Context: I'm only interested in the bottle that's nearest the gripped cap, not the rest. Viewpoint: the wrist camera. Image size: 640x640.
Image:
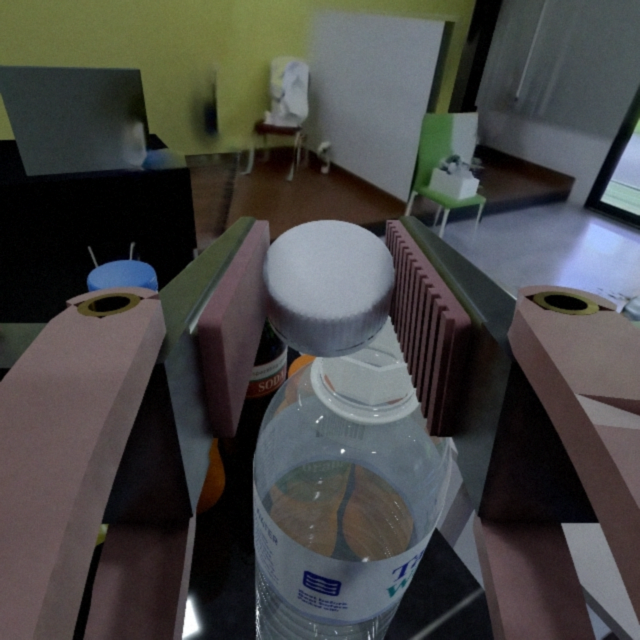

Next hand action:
Swing the gripped cap's top 20° further from the camera, pivoting on its bottom. Move the gripped cap 13.0 mm to the right. Then push it straight on.
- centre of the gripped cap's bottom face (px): [327, 304]
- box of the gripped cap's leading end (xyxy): [266, 259, 388, 357]
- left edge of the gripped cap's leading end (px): [268, 296]
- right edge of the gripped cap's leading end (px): [388, 312]
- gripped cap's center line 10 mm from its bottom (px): [328, 278]
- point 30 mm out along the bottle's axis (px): [396, 230]
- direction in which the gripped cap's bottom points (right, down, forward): [0.01, 0.57, 0.82]
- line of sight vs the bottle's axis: 53°
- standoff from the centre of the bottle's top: 8.1 mm
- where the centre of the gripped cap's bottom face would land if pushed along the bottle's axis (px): [324, 330]
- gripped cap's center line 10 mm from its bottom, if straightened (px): [331, 269]
